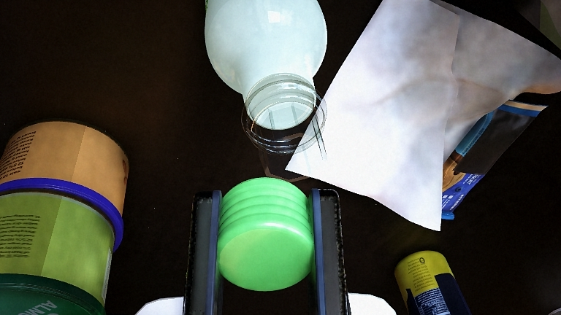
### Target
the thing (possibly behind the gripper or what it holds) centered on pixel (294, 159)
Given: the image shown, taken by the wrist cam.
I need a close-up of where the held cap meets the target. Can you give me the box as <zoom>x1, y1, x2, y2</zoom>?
<zoom>120, 65, 370, 315</zoom>
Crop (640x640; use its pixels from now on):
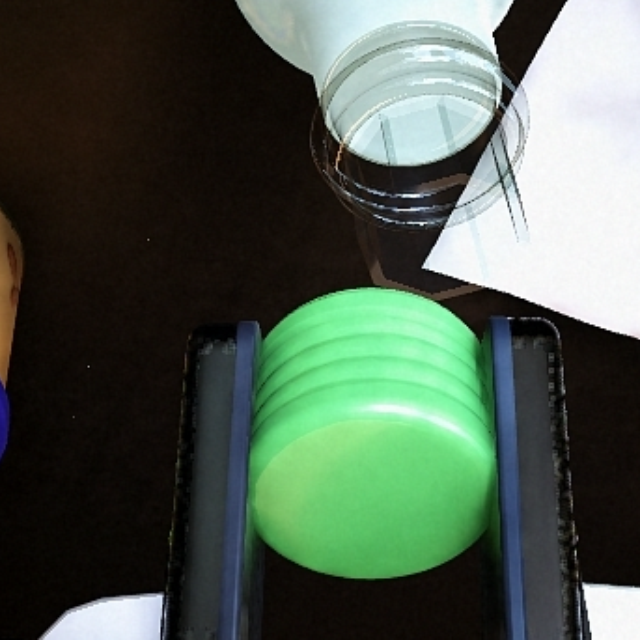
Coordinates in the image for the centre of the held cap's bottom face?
[371, 375]
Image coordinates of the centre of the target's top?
[445, 241]
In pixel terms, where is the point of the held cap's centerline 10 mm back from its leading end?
[371, 444]
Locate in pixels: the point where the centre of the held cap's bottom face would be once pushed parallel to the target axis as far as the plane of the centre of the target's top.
[356, 277]
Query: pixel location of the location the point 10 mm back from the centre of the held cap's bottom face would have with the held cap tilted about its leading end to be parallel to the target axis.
[382, 451]
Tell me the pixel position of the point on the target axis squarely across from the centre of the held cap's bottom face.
[467, 337]
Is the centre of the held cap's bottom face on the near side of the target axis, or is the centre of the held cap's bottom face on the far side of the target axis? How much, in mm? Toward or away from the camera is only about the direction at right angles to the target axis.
3.2 mm to the far side
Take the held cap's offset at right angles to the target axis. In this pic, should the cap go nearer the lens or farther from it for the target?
Nearer
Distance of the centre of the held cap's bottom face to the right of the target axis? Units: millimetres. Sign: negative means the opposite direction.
-10.8
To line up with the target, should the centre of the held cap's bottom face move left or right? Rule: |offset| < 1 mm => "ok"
right
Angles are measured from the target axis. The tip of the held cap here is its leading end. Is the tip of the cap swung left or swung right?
It's swung right.
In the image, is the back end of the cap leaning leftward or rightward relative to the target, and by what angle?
Leftward, 5°
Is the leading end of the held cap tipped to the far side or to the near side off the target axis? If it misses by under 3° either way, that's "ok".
far side
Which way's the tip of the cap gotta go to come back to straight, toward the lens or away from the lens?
Toward
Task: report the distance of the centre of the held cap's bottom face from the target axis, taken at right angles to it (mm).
11.3
